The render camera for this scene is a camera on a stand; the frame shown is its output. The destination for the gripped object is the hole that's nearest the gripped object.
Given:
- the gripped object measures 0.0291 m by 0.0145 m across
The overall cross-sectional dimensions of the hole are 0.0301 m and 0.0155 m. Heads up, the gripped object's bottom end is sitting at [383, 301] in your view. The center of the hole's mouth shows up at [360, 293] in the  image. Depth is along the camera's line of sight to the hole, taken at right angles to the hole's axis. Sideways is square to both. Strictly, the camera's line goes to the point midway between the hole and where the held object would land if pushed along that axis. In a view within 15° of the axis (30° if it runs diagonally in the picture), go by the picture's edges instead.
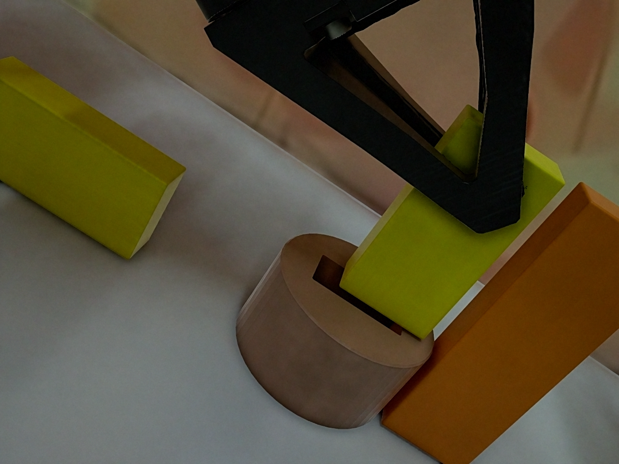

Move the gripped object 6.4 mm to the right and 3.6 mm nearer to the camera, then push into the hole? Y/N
No. That move goes the wrong way. Shift the gripped object 6.4 mm to the left and 3.6 mm nearer to the camera. Then guide it straight in.
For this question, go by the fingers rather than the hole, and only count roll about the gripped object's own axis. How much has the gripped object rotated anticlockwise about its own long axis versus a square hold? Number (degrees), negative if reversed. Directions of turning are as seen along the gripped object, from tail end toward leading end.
0
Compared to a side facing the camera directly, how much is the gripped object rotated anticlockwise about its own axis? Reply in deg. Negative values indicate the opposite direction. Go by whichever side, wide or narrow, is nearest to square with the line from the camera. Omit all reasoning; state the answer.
14
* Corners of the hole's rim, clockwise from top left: [322, 254], [405, 308], [401, 336], [311, 278]
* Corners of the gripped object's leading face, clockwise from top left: [345, 263], [425, 314], [422, 341], [337, 286]
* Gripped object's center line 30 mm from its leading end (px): [444, 226]
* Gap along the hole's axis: 0.9 mm
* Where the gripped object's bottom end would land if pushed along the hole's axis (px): [381, 303]
